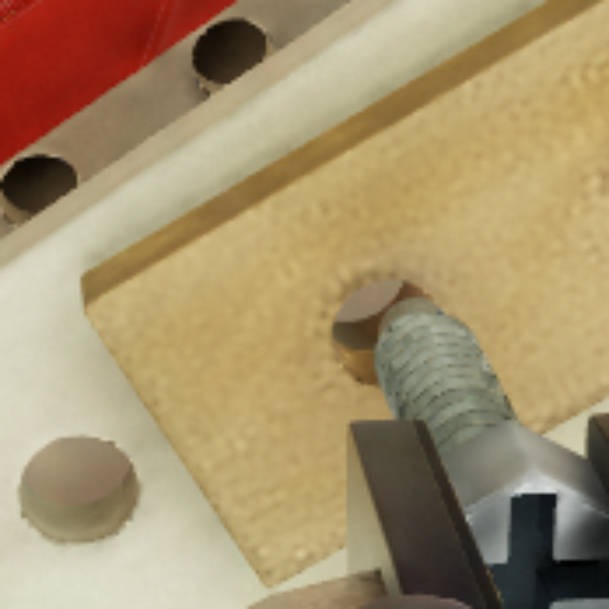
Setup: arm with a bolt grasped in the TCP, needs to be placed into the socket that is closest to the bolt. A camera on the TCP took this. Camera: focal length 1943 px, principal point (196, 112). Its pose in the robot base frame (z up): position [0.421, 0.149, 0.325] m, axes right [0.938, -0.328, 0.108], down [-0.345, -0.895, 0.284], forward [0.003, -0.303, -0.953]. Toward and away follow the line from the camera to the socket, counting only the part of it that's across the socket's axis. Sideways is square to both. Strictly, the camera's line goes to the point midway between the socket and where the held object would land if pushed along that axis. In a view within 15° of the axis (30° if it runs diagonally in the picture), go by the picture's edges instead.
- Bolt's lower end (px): (412, 327)
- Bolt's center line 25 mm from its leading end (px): (461, 434)
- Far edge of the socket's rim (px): (410, 377)
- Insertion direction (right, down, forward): [-0.11, -0.28, 0.95]
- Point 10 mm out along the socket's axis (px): (406, 370)
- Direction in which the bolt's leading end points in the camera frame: [-0.08, -0.30, 0.95]
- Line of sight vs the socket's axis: 26 degrees
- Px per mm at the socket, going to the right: 9.1
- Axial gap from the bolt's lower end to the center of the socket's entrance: 5.4 mm
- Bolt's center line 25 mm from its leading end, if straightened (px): (468, 430)
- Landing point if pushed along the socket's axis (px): (401, 307)

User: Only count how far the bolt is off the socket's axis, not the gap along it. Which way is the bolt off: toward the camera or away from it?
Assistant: Toward the camera, 1.9 mm.

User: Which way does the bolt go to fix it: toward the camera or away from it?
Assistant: Away from the camera, 1.9 mm.

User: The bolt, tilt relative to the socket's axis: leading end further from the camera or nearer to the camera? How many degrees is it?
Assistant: 0 degrees

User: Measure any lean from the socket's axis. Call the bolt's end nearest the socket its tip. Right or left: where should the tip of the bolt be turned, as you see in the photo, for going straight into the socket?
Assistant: left

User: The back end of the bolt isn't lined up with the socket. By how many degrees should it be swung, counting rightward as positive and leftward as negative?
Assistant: +2°

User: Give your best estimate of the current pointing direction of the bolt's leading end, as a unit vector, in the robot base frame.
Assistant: [0.03, 0.01, -1.00]

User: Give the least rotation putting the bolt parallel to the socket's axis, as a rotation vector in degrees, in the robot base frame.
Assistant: [-1, 2, 0]

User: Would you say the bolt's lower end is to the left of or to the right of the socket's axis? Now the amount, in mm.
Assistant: Right, 2.7 mm

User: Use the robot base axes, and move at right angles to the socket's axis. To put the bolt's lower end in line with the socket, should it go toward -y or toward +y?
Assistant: -y

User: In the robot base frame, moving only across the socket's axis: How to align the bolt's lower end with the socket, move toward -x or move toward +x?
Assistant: -x
